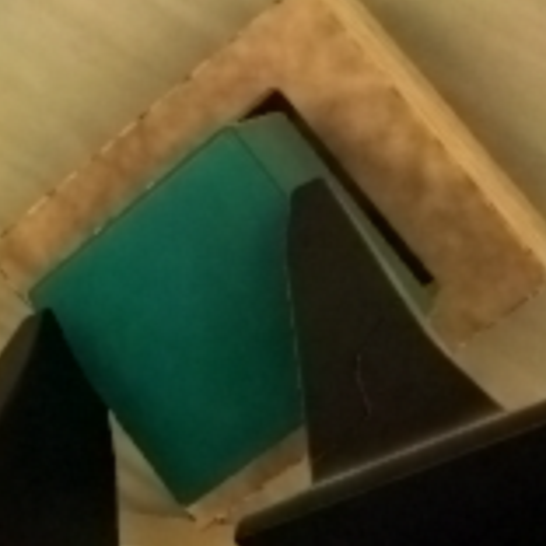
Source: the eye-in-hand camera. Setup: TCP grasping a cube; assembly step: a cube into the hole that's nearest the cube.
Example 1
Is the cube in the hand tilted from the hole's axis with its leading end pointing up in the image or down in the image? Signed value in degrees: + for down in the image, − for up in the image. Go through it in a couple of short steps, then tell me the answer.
Leading end at (260, 282)
20 mm back along its center line: (215, 313)
If it were straight, that would be at (229, 317)
The difference has a component of 3.1 px up in the image
At about 8.34 px/mm, that's 3.1 / 8.34 = 0.4 mm
Its back end leans asin(0.4 / 20) = 1° that way, so its leading end points down in the image
=> 1
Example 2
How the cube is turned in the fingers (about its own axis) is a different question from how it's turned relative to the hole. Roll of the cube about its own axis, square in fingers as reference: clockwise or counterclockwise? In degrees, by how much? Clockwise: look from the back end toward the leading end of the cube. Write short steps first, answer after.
Across its leading end, its midline runs from (186, 186) to (337, 382)
Square in the fingers, that would run from (206, 173) to (315, 394)
So it's rolled about 12° counterclockwise
=> Counterclockwise, 12°
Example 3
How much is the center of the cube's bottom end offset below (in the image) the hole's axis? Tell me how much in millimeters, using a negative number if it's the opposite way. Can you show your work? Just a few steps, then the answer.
Leading end at (260, 282), hole at (253, 267)
Gap along the axis ≈ 2.8 mm
Pushed straight in, it lands at (264, 278)
Its miss has a component of 10.5 px down in the image
Scale that way ≈ 7.4 px/mm
Offset = 10.5 / 7.4 = 1.4 mm
=> 1.4
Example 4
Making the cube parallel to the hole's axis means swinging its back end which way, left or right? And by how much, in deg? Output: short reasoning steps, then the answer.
Leading end at (260, 282)
20 mm back along its center line: (215, 313)
If it were straight, that would be at (229, 317)
The difference has a component of 14.3 px left
At about 8.39 px/mm, that's 14.3 / 8.39 = 1.7 mm
Its back end leans asin(1.7 / 20) = 5° that way, so its leading end points right
=> Right, 5°
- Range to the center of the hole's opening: 18.9 cm
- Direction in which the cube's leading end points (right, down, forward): [0.39, -0.08, 0.92]
